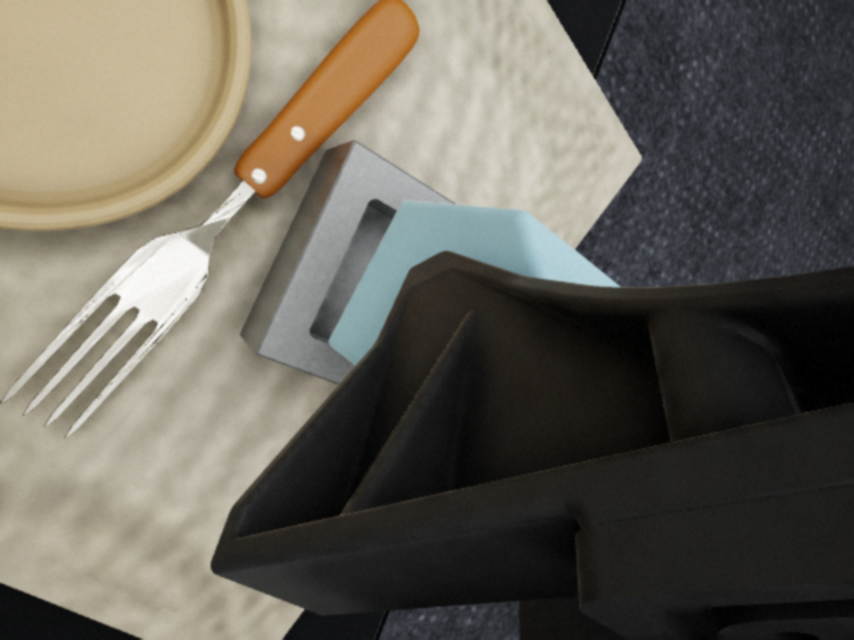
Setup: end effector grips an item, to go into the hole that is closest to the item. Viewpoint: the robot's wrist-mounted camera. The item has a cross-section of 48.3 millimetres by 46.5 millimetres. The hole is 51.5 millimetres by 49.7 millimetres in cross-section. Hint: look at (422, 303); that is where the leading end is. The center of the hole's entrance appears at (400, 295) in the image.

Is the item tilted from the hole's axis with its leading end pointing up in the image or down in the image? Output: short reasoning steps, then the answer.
Leading end at (422, 303)
10 mm back along its center line: (438, 310)
If it were straight, that would be at (437, 308)
The difference has a component of 1.5 px down in the image
At about 3.36 px/mm, that's 1.5 / 3.36 = 0.4 mm
Its rear end leans asin(0.4 / 10) = 2° that way, so its leading end points up in the image
Answer: Up

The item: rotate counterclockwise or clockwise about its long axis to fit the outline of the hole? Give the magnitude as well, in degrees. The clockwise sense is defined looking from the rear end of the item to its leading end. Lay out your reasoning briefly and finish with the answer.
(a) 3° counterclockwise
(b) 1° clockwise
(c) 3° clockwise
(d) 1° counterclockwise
Across its leading end, its midline runs from (387, 371) to (458, 236)
Matched to the hole, that would run from (389, 372) to (455, 234)
So it's rolled about 3° clockwise
Answer: a

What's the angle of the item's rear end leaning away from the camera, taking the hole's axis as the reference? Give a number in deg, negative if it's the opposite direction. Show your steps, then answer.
If it were straight, the item would be seen about 28° from end-on
It's seen about 32° from end-on
Its rear end leans 32 - 28 = 4° away from the camera, so its leading end points towards the camera
Answer: +4

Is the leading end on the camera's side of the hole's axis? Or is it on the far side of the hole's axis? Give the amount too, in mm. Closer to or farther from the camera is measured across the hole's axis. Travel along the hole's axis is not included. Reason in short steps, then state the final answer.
Leading end at (422, 303), hole at (400, 295)
Gap along the axis ≈ 24.4 mm
Pushed straight in, it lands at (391, 293)
Its miss has a component of 8.4 px towards the camera
Scale that way ≈ 2.56 px/mm
Offset = 8.4 / 2.56 = 3.3 mm
Answer: Camera's side, 3.3 mm

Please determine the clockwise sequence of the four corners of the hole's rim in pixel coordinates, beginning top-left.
(371, 195), (481, 259), (425, 383), (307, 335)

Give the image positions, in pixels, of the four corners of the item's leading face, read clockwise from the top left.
(402, 197), (506, 269), (440, 395), (324, 343)

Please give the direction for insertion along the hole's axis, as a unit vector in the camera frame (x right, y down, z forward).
[-0.45, -0.17, 0.87]

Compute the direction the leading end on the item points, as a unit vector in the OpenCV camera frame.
[-0.49, -0.23, 0.84]

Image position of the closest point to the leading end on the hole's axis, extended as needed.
(431, 305)
